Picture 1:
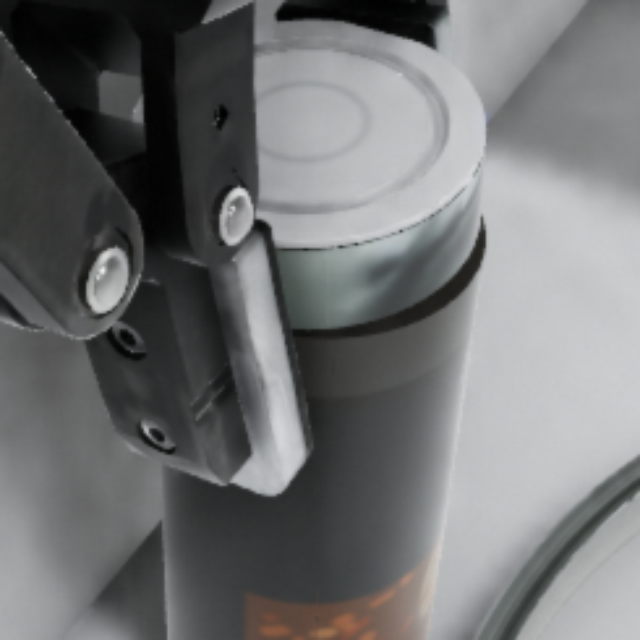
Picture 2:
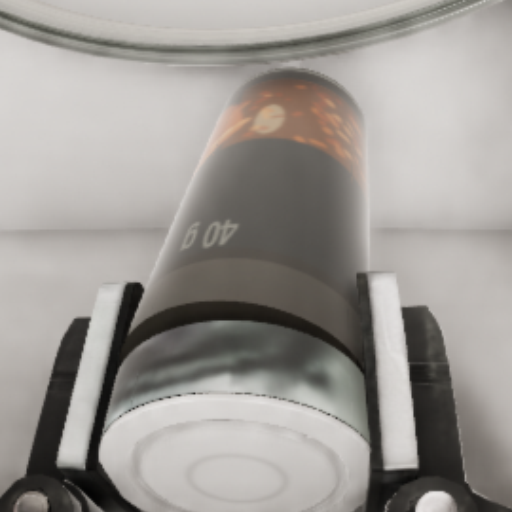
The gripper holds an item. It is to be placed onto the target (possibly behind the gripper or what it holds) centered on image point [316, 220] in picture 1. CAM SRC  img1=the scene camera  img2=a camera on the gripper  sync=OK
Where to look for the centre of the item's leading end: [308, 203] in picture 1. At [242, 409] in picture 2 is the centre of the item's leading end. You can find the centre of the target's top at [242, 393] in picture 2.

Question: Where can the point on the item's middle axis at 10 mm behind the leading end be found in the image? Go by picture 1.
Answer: [306, 138]
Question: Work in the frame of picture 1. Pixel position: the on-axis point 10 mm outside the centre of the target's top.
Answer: [319, 153]
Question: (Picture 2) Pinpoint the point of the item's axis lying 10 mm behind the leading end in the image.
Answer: [238, 464]
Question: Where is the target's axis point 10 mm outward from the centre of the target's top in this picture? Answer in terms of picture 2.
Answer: [232, 446]
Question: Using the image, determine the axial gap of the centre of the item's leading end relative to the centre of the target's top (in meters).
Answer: 0.002 m
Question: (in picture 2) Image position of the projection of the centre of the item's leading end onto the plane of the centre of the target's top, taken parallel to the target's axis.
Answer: [244, 397]
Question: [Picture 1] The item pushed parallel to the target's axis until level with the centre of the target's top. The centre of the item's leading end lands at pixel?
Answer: [307, 218]
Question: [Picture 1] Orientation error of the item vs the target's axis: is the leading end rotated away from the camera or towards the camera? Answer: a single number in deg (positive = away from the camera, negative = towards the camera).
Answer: 3.8
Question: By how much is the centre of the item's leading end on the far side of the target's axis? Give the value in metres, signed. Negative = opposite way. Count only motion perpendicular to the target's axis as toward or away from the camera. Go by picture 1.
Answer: 0.000
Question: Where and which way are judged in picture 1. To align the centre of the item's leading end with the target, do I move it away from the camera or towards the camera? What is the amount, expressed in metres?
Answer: 0.000 m
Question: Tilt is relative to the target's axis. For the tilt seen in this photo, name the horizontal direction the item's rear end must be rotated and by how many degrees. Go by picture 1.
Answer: Right, 3.4°
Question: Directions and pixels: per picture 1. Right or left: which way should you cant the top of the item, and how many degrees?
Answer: Right, 3.4 degrees
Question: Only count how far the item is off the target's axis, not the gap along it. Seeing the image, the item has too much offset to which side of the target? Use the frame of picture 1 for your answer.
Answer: The left
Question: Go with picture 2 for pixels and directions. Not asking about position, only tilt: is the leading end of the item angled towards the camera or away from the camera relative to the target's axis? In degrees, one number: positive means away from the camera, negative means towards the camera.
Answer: -0.1
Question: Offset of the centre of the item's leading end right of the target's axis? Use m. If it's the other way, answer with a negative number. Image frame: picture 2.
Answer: 0.000
